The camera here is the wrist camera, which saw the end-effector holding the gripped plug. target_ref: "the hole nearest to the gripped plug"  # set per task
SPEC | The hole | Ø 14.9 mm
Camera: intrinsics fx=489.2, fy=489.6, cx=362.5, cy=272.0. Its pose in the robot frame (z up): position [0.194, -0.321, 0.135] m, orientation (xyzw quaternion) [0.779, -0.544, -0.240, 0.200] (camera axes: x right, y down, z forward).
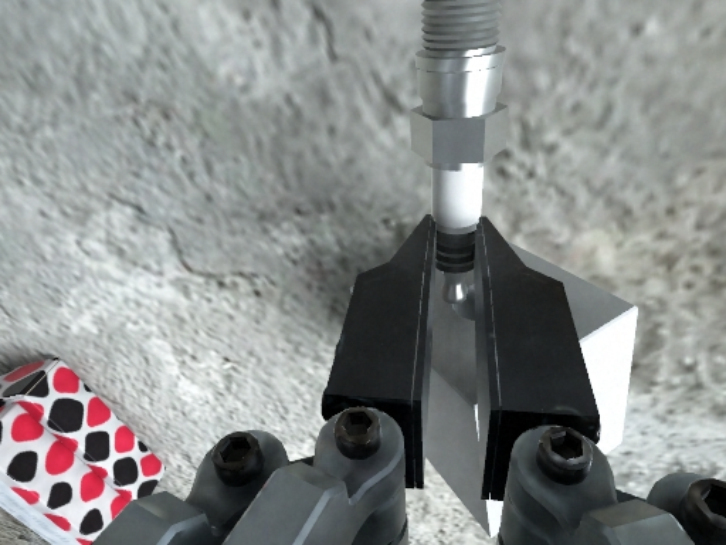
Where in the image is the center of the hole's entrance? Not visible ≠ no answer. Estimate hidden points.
(482, 301)
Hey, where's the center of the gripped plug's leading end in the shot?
(454, 297)
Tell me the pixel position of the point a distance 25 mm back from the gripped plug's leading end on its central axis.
(456, 200)
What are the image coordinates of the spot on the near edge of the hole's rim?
(485, 321)
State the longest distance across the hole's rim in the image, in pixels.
63
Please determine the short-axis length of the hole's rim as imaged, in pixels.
38
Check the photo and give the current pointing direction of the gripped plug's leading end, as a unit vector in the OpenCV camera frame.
[0.08, 0.84, 0.53]
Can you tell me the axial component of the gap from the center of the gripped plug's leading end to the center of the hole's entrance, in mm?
4
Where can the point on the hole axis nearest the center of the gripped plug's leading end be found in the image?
(481, 286)
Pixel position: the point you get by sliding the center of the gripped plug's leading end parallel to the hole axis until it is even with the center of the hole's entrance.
(455, 311)
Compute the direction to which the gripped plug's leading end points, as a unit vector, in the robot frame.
[-0.92, -0.38, 0.04]
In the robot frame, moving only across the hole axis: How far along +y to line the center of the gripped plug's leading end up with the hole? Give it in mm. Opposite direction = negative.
-6
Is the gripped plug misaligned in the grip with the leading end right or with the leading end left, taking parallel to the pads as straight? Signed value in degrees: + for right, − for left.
1
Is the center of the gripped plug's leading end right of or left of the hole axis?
Left
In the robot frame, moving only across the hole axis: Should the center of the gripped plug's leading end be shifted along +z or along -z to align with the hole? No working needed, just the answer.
-z
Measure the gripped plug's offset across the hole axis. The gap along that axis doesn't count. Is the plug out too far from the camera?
No
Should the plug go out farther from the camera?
Yes
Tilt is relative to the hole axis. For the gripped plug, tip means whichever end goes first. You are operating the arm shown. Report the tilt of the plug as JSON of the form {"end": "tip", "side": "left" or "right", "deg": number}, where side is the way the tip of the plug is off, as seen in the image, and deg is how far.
{"end": "tip", "side": "left", "deg": 7}
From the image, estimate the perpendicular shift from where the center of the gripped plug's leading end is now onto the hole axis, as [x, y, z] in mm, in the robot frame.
[3.2, -5.7, -3.3]
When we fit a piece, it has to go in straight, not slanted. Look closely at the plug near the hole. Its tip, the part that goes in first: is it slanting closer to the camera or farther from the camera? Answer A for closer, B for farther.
A
